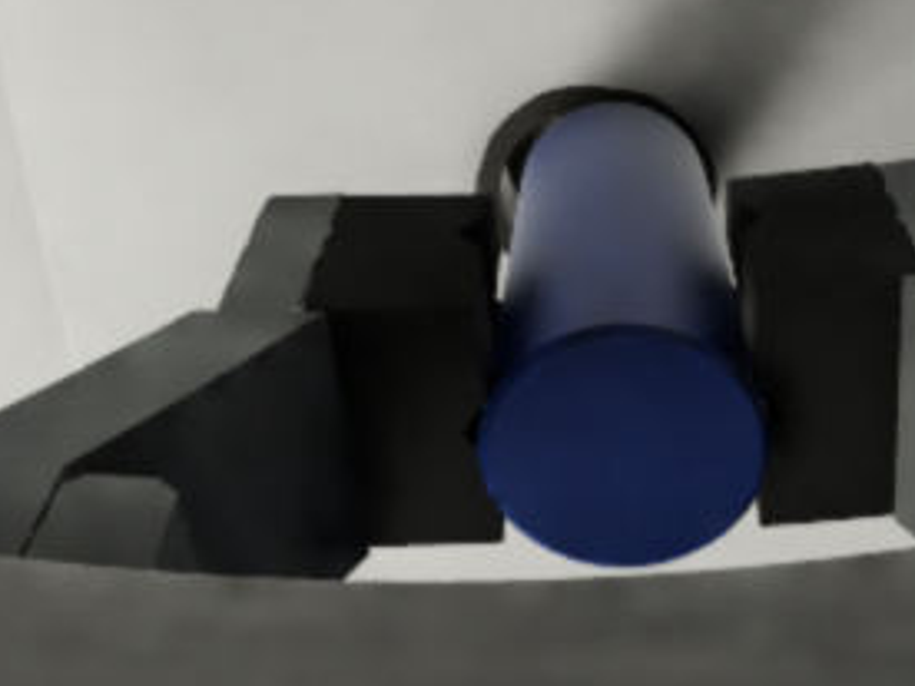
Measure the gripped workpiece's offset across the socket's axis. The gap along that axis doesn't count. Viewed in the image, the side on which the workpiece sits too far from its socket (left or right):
Right
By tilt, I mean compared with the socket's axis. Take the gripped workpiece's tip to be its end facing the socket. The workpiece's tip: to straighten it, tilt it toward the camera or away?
Toward, by 11°.
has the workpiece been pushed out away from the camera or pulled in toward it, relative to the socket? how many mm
pulled in toward the camera, 2.3 mm
